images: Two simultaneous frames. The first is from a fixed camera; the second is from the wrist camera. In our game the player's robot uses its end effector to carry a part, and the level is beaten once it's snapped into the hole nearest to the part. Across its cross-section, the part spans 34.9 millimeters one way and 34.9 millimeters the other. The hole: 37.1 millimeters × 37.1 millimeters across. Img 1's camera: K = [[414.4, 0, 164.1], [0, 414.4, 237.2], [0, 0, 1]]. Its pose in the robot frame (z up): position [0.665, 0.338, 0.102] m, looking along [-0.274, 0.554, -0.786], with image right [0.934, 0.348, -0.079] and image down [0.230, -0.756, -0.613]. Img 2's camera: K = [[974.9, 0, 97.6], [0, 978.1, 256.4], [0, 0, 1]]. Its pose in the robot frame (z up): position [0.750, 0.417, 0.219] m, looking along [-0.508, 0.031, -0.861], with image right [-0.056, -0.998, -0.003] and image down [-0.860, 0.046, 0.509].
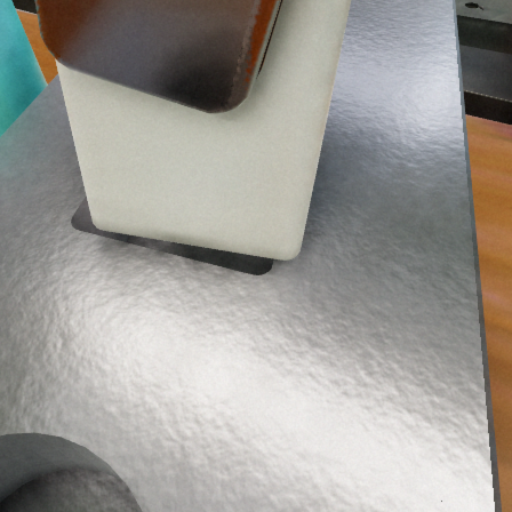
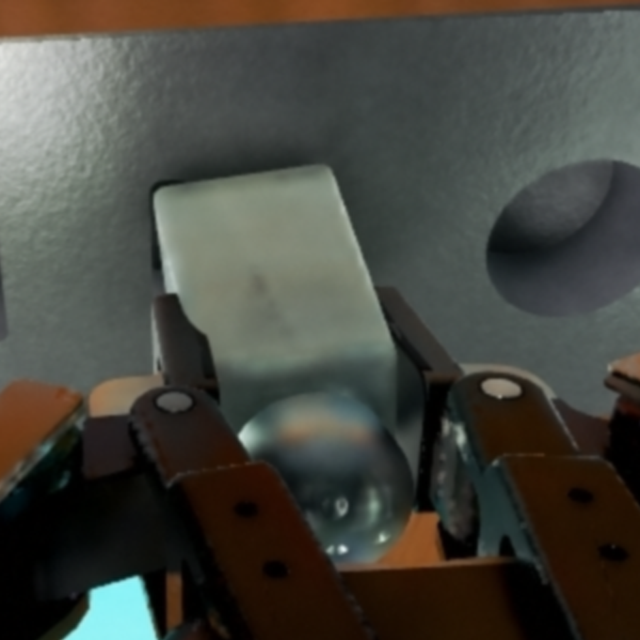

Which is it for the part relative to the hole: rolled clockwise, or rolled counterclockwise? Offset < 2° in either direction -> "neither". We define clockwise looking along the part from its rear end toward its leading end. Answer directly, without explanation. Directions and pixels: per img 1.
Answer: counterclockwise
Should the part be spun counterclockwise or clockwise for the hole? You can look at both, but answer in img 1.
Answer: Clockwise
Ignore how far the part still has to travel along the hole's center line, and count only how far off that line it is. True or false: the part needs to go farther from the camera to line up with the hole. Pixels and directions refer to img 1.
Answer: True
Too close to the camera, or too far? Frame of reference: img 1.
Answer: Too close.
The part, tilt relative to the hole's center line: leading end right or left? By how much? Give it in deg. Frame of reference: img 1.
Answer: 0°
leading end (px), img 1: (208, 173)
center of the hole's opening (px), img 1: (193, 177)
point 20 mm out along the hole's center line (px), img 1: (190, 85)
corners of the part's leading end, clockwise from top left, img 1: (146, 107), (311, 123), (297, 266), (89, 231)
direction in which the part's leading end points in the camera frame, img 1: [0.08, 0.59, 0.80]
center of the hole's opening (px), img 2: (241, 257)
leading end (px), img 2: (247, 250)
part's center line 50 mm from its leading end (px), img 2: (295, 407)
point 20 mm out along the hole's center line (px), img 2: (254, 311)
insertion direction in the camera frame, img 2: [0.00, -0.51, 0.86]
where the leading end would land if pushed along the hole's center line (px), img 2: (245, 243)
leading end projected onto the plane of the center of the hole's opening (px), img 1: (208, 183)
